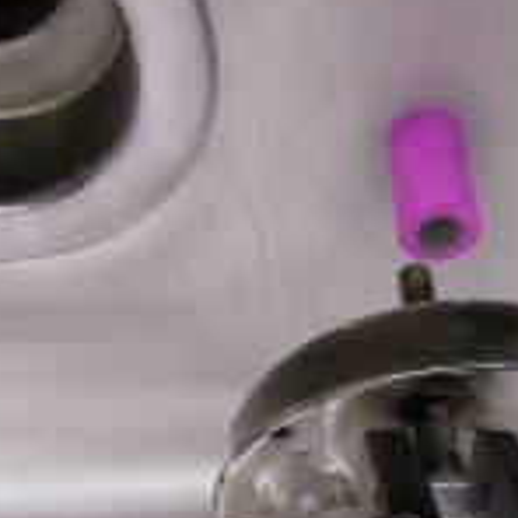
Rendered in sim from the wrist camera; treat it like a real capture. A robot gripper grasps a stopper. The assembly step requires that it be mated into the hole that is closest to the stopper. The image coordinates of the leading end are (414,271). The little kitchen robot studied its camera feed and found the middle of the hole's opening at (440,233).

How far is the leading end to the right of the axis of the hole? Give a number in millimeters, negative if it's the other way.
-6.2
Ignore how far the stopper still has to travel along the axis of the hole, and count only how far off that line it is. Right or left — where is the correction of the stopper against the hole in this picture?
Right
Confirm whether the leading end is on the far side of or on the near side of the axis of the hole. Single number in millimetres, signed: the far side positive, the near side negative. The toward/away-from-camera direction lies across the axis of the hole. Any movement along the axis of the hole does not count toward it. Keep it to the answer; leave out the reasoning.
-1.7
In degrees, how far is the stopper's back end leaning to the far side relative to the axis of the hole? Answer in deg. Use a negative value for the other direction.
-1
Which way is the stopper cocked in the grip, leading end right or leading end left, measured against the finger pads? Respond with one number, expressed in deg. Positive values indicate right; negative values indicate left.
-2
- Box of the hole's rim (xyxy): [418, 217, 462, 248]
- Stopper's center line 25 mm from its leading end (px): (428,374)
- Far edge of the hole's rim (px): (442,247)
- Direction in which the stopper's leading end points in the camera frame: [-0.03, -0.86, 0.51]
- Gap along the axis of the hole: 10.0 mm
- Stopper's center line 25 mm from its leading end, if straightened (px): (428,375)
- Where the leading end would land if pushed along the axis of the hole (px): (408,233)
